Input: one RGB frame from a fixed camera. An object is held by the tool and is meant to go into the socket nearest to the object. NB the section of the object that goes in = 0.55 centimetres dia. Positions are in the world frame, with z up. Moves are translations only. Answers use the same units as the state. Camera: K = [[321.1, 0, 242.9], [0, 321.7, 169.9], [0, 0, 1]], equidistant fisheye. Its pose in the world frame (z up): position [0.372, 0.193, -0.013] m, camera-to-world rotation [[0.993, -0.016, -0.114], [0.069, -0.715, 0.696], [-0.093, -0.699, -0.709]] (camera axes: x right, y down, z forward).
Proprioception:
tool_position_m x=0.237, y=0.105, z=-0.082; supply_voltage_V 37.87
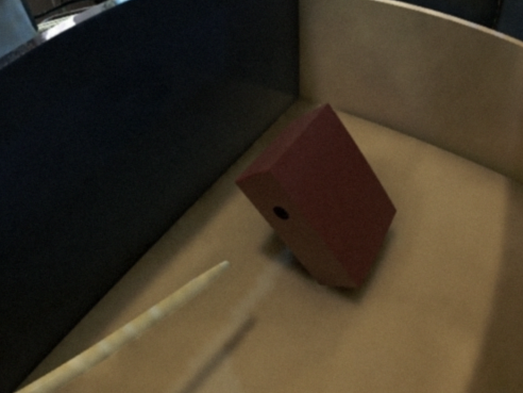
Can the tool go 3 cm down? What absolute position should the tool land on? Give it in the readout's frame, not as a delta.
x=0.237, y=0.105, z=-0.112
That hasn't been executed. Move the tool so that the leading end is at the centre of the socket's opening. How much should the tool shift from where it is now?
x=0.020, y=0.026, z=-0.003
